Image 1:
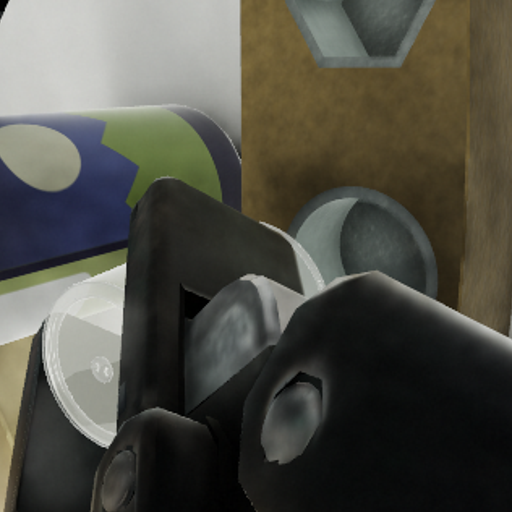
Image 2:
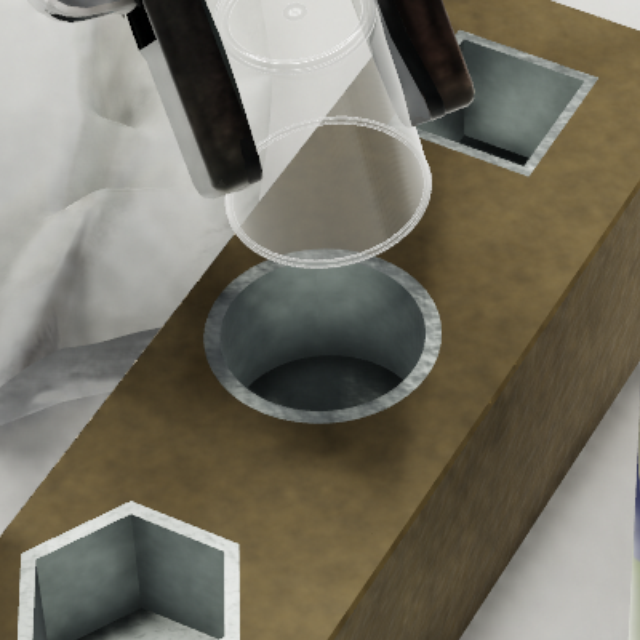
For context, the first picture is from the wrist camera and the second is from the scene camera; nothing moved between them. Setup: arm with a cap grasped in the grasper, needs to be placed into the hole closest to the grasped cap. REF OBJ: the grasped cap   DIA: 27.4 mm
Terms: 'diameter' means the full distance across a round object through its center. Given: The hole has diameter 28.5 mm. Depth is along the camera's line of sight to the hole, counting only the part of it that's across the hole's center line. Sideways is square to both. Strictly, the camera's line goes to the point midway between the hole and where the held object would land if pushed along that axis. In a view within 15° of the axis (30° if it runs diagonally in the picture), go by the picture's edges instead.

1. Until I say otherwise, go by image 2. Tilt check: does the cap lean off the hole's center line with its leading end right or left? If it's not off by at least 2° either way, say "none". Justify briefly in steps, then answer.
Leading end at (328, 193)
30 mm back along its center line: (297, 27)
If it were straight, that would be at (321, 25)
The difference has a component of 23.4 px left
At about 7.94 px/mm, that's 23.4 / 7.94 = 2.9 mm
Its rear end leans asin(2.9 / 30) = 6° that way, so its leading end points right
=> right
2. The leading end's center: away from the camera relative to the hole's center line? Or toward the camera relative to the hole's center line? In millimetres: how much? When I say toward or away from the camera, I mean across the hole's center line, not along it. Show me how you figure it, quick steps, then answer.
Image 2: leading end at (328, 193), hole at (322, 334)
Image 1: leading end at (249, 308), hole at (355, 273)
Let g be the gap along the axis, d the offset away from image 2's camera, and s the offset to the right in image 2
s ≈ 1.7 mm
In image 2 it looks 18.5 mm out along the axis: 0.68 g + 0.73 d = 18.5
In image 1 it looks -2.4 mm across the axis (down is positive): 1.0 d - 0.02 s = -2.4
Solving: g = 29.7 mm, d = -2.4 mm
=> toward, 2.4 mm
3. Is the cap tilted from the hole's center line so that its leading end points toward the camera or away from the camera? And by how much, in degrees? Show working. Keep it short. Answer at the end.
Leading end at (328, 193)
30 mm back along its center line: (297, 27)
If it were straight, that would be at (321, 25)
The difference has a component of 0.6 px toward the camera
At about 5.37 px/mm, that's 0.6 / 5.37 = 0.1 mm
Its rear end leans asin(0.1 / 30) = 0° that way
=> 0°
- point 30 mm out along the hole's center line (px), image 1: (263, 318)
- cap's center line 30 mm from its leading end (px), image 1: (117, 363)
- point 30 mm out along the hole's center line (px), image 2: (315, 180)
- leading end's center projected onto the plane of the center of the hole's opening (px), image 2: (335, 346)
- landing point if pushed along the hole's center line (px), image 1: (342, 265)
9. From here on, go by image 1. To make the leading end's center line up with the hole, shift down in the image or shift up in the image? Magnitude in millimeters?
down, 2.4 mm
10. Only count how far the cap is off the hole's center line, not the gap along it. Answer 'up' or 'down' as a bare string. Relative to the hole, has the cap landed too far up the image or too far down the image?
up
